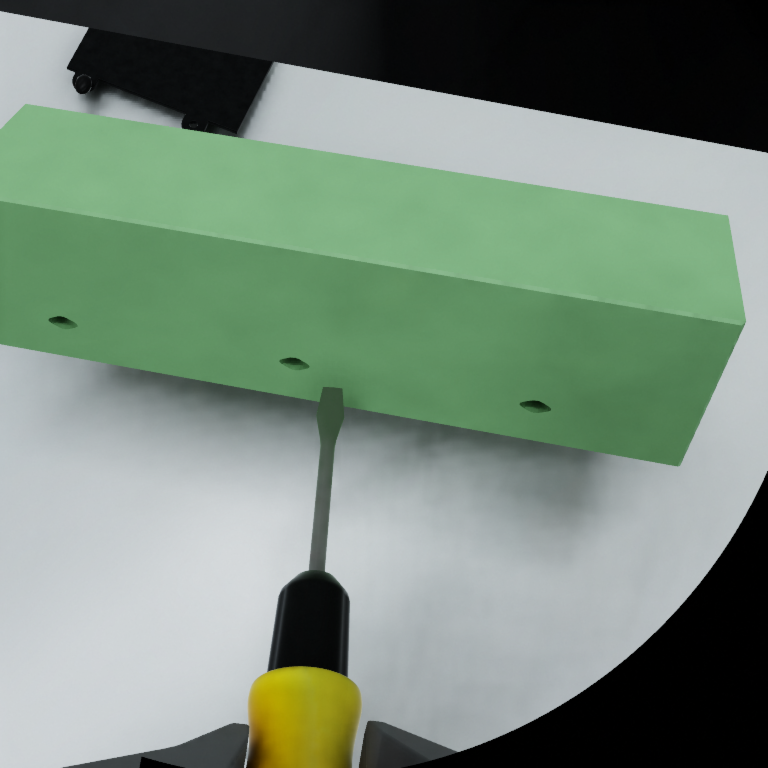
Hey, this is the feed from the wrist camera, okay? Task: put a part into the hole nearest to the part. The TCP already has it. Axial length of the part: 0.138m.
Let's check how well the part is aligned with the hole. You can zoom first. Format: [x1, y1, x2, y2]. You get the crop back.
[260, 290, 450, 480]
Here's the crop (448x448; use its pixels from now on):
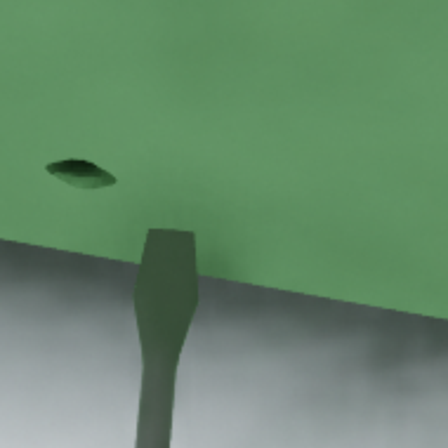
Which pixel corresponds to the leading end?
(171, 231)
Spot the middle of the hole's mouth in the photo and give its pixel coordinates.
(81, 174)
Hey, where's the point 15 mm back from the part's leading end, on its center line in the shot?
(160, 361)
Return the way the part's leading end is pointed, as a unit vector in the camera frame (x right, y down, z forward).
[0.02, -0.71, 0.71]
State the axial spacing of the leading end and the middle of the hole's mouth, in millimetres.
8
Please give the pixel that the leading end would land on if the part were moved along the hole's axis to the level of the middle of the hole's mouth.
(189, 172)
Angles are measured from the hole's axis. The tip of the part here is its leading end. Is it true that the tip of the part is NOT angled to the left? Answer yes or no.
no
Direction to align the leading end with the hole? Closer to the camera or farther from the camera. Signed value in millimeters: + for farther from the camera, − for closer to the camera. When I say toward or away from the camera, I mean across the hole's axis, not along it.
+5
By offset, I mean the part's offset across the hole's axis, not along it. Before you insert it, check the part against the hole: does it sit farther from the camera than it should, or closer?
Closer
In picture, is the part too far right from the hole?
Yes
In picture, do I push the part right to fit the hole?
No
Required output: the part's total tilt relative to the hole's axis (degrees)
9
